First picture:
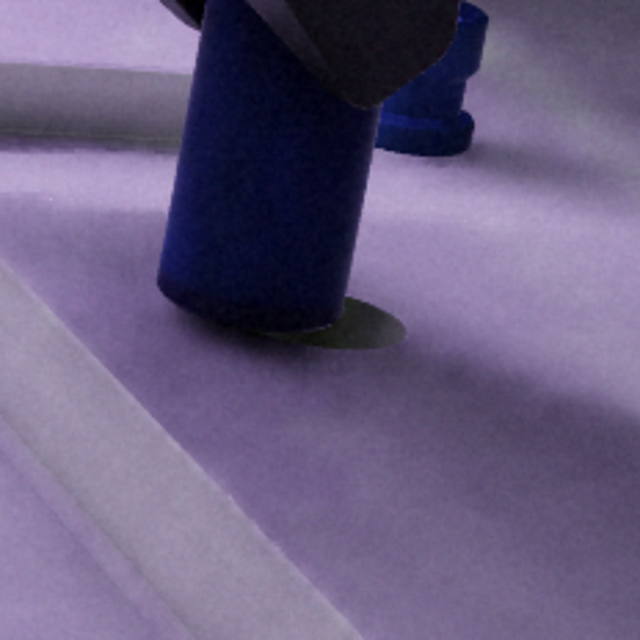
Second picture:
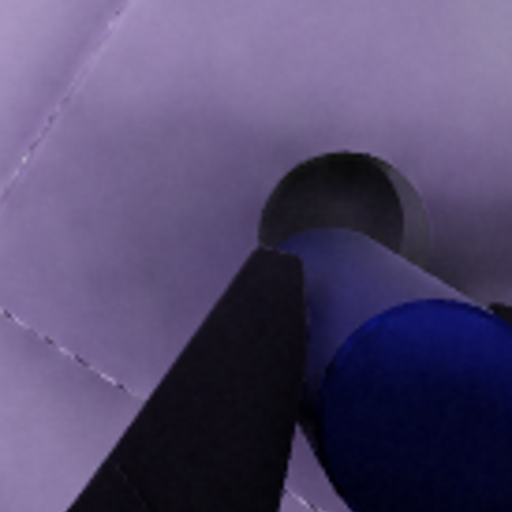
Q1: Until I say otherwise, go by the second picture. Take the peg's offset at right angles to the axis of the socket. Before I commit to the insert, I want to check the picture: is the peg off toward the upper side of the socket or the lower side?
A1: It's off toward the lower side in the picture.
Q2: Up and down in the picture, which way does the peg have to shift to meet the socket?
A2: Up
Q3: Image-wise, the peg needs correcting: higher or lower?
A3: Higher
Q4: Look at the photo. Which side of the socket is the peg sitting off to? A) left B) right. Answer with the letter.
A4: A
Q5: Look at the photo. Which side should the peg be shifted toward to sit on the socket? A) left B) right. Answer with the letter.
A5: B
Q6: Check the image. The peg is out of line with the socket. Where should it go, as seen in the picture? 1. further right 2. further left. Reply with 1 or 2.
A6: 1
